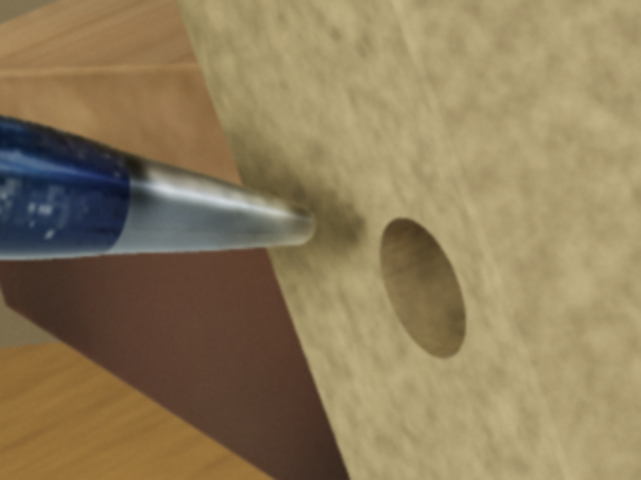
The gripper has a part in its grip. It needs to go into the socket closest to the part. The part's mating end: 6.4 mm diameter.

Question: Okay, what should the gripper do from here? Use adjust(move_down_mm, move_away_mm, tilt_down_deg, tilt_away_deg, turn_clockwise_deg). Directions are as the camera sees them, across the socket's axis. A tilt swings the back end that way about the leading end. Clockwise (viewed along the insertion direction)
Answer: adjust(7.9, -2.6, 24, 7, 0)

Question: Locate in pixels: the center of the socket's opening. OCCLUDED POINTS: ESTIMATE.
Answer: (422, 288)

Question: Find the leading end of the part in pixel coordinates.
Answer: (308, 226)

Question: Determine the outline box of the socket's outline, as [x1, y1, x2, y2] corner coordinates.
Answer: [379, 217, 465, 358]

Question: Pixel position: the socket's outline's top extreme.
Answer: (394, 218)

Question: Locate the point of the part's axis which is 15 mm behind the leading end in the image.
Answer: (144, 205)

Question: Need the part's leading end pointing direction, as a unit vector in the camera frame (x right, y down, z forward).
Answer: [0.84, 0.08, 0.54]

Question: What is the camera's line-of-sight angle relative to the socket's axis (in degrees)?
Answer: 62°

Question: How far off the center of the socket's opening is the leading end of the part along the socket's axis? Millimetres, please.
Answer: 6.1 mm

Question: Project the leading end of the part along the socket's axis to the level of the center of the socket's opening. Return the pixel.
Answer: (371, 201)

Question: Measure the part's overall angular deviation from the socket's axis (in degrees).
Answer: 25°
